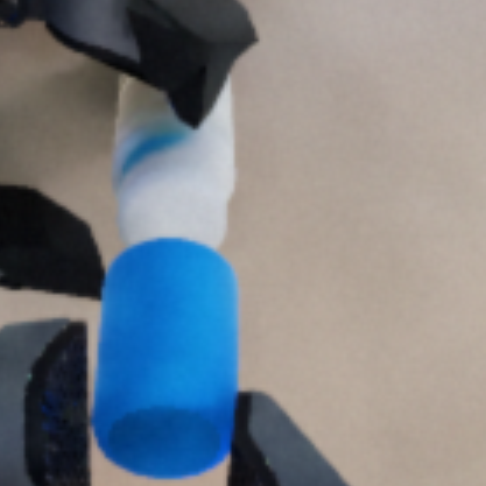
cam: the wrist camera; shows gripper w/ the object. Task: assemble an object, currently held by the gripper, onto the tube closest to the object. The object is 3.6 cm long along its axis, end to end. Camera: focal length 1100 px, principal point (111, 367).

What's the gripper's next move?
Tilt the object's back end 6 deg towards the camera, pivoting on its leading end. Move the object 0.06 cm away from the camera. Then push it straight on.
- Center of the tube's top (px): (171, 226)
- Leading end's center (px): (170, 288)
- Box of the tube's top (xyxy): [116, 178, 227, 270]
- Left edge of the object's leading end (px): (103, 285)
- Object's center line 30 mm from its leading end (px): (165, 413)
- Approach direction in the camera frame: [0.06, -0.66, 0.75]
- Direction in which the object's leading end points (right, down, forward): [0.06, -0.74, 0.67]
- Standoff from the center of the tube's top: 2.09 cm
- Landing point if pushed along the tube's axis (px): (172, 223)
